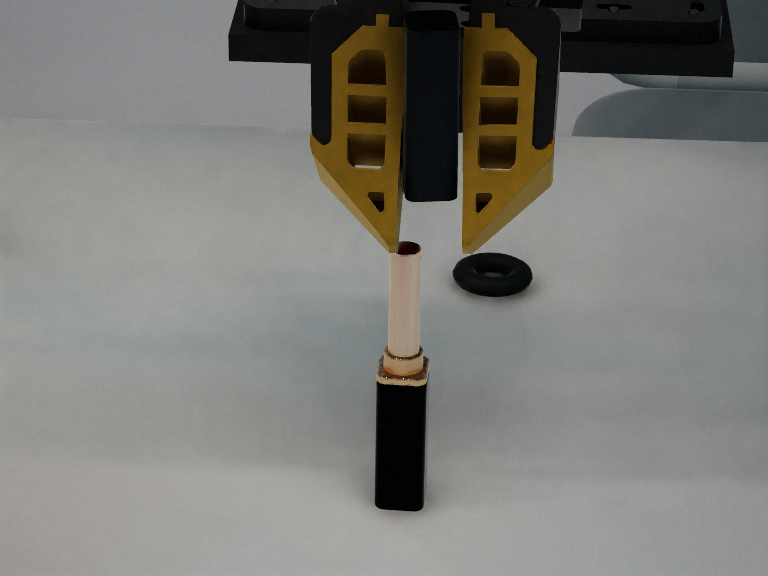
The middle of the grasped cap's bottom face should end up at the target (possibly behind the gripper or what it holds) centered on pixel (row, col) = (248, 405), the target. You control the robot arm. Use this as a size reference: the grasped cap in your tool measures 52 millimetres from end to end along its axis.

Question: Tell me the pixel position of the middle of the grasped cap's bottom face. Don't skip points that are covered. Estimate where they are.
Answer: (429, 189)
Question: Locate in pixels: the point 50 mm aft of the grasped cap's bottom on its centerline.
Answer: (431, 26)
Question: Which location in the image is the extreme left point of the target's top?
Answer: (389, 247)
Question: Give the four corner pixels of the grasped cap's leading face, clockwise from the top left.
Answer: (401, 178), (453, 177), (458, 200), (406, 202)
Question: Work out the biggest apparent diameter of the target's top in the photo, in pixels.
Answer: 33 px
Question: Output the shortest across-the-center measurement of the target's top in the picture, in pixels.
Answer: 14 px
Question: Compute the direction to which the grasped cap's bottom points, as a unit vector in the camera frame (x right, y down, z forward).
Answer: [0.00, 0.87, 0.48]
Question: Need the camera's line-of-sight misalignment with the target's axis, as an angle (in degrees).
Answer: 63.6°
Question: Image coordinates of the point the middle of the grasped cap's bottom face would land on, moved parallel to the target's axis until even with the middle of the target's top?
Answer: (428, 245)
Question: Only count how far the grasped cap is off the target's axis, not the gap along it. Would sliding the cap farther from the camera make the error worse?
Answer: Yes
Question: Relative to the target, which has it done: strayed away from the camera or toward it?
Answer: away
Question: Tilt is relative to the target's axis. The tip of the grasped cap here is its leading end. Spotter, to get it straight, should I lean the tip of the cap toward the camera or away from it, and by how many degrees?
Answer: Toward the camera, 1.7°
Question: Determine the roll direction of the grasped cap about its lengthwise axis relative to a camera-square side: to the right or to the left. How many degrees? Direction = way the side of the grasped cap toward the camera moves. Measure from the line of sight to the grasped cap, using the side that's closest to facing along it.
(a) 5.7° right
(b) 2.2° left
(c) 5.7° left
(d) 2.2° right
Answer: a
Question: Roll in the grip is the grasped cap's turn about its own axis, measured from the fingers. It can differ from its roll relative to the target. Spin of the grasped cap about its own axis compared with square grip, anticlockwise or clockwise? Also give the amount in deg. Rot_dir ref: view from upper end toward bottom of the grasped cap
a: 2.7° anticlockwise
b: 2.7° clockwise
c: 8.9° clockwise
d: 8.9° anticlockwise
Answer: d
